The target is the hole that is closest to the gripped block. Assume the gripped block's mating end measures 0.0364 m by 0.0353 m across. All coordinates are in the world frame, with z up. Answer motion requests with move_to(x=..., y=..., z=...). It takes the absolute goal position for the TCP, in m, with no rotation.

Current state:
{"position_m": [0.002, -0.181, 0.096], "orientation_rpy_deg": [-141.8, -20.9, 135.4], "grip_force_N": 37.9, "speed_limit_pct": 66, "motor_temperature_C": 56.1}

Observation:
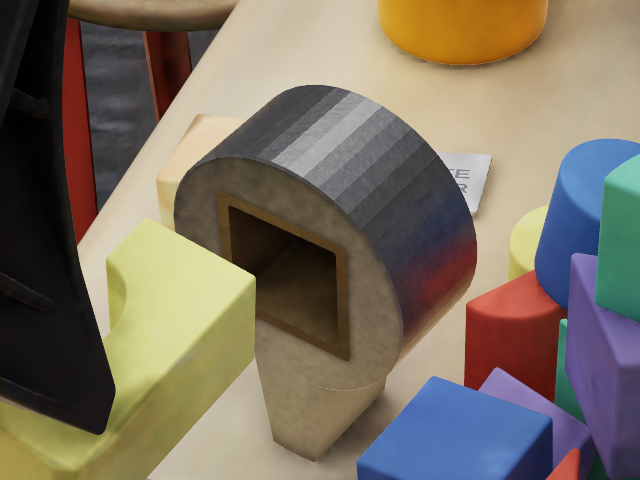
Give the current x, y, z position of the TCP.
[0.002, -0.181, 0.096]
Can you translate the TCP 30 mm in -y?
move_to(x=0.002, y=-0.211, z=0.096)
